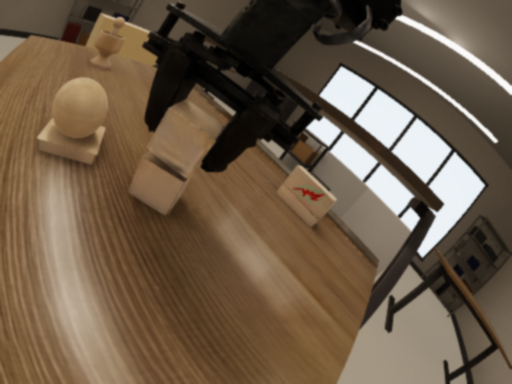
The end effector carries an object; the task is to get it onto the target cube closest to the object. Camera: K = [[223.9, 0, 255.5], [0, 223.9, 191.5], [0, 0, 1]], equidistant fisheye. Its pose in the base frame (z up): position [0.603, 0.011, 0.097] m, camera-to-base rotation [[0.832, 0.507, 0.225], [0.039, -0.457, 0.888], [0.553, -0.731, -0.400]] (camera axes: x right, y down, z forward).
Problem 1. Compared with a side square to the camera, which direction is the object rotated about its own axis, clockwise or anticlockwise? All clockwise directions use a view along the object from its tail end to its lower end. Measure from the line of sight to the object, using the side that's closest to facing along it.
clockwise

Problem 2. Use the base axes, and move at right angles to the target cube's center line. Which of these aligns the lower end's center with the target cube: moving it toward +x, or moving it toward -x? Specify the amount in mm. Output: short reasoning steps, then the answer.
Move to the right ≈ -0.2 mm, along [0.98, 0.19, 0.00]
Move further from the camera ≈ 0.5 mm, along [-0.19, 0.98, 0.00]
x: -0.2 × 0.98 + 0.5 × -0.19 = -0.3 mm
Answer: 0.3 mm -x

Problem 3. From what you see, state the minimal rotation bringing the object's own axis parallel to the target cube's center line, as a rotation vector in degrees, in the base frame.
[-3, -6, 0]

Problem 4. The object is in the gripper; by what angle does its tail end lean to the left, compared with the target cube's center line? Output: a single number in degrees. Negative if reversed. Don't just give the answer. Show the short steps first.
Lower end at (175, 154)
20 mm back along its center line: (191, 128)
If it were straight, that would be at (189, 126)
The difference has a component of 2.9 px to the right
At about 1.69 px/mm, that's 2.9 / 1.69 = 1.7 mm
Its tail end leans asin(1.7 / 20) = 5° that way, so its lower end points to the left
Answer: -5

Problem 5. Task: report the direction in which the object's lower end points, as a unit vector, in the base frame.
[-0.10, 0.06, -0.99]

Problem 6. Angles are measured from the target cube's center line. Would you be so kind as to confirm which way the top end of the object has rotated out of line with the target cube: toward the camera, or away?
Toward
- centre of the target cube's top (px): (171, 160)
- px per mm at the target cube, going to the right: 1.6
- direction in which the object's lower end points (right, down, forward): [-0.63, 0.65, 0.43]
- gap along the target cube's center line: 5.4 mm
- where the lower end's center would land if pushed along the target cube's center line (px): (171, 161)
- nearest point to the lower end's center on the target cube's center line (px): (175, 153)
